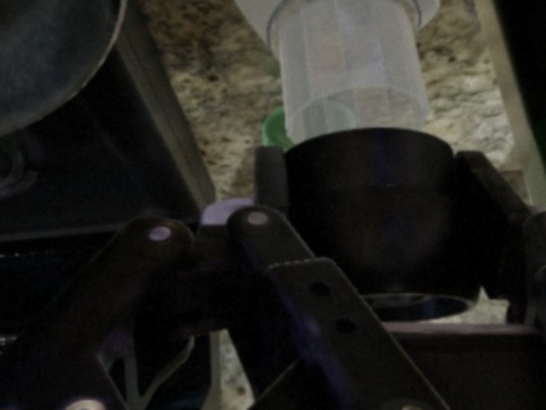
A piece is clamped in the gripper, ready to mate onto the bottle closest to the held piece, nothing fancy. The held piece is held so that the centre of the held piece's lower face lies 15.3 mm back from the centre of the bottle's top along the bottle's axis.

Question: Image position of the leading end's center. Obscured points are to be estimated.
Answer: (363, 163)
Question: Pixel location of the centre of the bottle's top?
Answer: (356, 124)
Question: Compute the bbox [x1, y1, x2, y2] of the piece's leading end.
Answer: [276, 126, 453, 192]
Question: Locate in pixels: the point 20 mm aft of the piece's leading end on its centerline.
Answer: (369, 235)
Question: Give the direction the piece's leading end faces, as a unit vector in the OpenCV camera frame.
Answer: [-0.01, -0.91, 0.40]
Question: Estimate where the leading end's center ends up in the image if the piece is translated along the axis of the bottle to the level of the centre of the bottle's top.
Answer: (356, 115)
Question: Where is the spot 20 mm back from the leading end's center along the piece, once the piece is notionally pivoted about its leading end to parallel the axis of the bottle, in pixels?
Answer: (374, 233)
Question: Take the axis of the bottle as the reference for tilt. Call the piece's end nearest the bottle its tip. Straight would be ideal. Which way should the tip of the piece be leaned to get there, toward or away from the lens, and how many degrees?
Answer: Away from the lens, 4°
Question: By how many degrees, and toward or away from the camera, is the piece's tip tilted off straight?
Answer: 4 degrees, toward the camera.
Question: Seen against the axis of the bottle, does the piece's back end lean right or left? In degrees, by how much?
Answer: 3° left
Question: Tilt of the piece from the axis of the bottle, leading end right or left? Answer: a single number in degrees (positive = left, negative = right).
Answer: -3
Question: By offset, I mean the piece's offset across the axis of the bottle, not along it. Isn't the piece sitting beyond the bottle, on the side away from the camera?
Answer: No
